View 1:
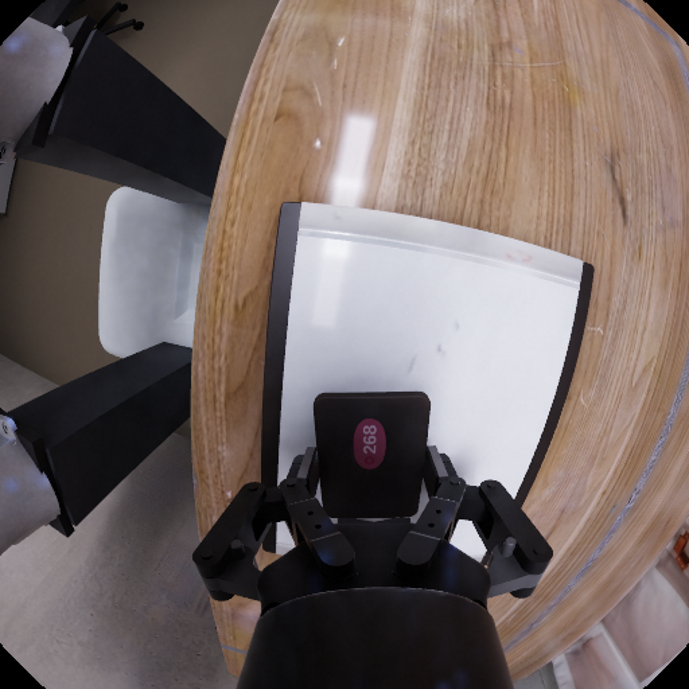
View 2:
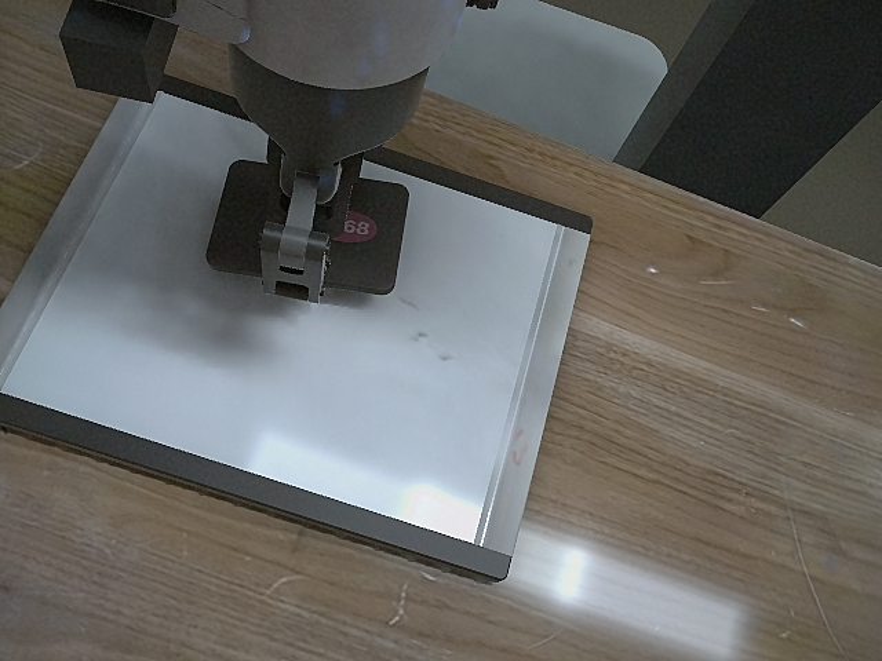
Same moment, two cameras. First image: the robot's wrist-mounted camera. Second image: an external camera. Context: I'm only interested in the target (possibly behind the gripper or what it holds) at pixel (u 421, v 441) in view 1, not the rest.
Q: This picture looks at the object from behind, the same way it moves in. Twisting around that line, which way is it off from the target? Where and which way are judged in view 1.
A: Counterclockwise.

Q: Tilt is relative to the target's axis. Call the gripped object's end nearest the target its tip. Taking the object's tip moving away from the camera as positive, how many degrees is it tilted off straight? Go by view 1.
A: -4°

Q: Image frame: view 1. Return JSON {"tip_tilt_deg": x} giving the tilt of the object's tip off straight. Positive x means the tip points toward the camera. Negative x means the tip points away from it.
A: {"tip_tilt_deg": 4}

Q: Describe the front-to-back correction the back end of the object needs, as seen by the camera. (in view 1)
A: Leaning toward the camera

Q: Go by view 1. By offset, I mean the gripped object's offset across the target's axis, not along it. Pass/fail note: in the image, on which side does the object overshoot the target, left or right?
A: Left
